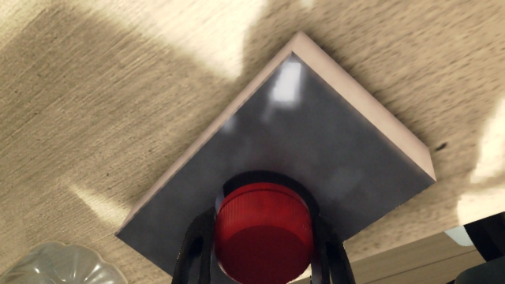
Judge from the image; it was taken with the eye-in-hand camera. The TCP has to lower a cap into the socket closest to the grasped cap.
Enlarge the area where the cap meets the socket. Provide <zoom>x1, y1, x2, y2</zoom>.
<zoom>130, 84, 330, 284</zoom>
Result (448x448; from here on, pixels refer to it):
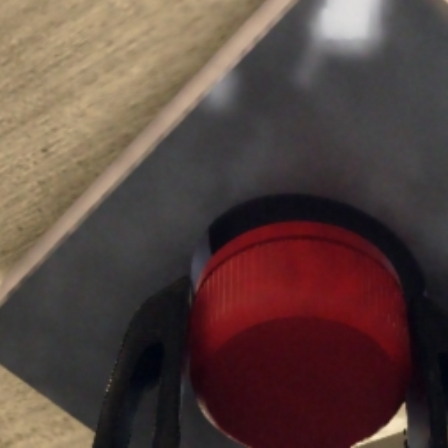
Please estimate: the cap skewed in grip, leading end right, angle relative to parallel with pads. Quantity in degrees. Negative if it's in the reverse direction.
1
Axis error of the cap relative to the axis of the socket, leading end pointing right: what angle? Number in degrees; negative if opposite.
-11
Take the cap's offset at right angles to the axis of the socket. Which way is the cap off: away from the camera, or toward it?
toward
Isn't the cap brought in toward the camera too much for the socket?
Yes
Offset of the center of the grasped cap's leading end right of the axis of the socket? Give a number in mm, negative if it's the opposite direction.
-1
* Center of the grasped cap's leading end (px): x=298, y=304
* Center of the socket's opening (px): x=306, y=292
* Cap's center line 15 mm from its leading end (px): x=300, y=379
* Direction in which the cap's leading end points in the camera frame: [0.01, -0.52, 0.85]
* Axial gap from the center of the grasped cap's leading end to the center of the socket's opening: 5 mm
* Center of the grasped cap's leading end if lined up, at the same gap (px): x=300, y=313
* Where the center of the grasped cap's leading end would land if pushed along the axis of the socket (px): x=304, y=283
